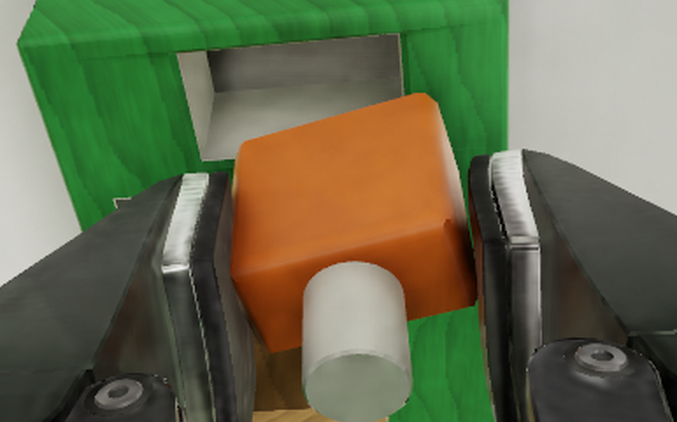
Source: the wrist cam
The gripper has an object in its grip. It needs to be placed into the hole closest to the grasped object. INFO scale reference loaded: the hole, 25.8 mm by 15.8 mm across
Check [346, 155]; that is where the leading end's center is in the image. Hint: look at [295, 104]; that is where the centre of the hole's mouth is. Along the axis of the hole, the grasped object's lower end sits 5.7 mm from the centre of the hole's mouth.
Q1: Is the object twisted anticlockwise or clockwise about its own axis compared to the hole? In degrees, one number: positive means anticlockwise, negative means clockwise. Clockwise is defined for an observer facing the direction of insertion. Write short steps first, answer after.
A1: Across its leading end, its midline runs from [255, 180] to [442, 129]
Matched to the hole, that would run from [249, 164] to [445, 145]
So it's rolled about 12° anticlockwise
So: 12
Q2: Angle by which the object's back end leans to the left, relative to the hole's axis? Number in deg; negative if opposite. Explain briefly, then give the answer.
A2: Leading end at [346, 155]
30 mm back along its center line: [355, 341]
If it were straight, that would be at [347, 346]
The difference has a component of 7.6 px to the right
At about 10.55 px/mm, that's 7.6 / 10.55 = 0.7 mm
Its back end leans asin(0.7 / 30) = 1° that way, so its leading end points to the left
So: -1
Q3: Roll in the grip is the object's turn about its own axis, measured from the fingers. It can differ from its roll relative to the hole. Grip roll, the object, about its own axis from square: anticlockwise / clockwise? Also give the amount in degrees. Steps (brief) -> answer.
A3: Across its leading end, its midline runs from [255, 180] to [442, 129]
Square in the fingers, that would run from [249, 162] to [445, 147]
So it's rolled about 13° anticlockwise
So: 13 deg anticlockwise
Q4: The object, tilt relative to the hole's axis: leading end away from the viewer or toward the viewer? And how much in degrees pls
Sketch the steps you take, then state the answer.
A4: Leading end at [346, 155]
30 mm back along its center line: [355, 341]
If it were straight, that would be at [347, 346]
The difference has a component of 5.1 px toward the viewer
At about 7.15 px/mm, that's 5.1 / 7.15 = 0.7 mm
Its back end leans asin(0.7 / 30) = 1° that way, so its leading end points away from the viewer
So: 1 deg away
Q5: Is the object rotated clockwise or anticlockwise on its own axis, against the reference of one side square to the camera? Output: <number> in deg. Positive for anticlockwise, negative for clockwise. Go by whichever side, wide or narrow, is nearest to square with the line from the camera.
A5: 15
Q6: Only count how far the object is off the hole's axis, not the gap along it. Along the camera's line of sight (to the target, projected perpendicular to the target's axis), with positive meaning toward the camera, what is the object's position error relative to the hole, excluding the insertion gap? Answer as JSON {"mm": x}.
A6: {"mm": -3.1}
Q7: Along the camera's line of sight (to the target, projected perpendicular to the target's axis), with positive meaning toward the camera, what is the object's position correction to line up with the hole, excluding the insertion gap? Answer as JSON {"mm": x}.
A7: {"mm": 3.1}
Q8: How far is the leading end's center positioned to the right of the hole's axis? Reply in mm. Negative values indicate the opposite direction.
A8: 6.3
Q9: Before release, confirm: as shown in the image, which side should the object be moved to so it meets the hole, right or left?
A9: Left
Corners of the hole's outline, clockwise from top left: [172, 54], [402, 34], [410, 150], [199, 167]
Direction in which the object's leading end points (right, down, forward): [0.00, -0.63, 0.78]
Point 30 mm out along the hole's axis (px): [284, 278]
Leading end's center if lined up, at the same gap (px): [293, 132]
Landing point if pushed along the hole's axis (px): [346, 126]
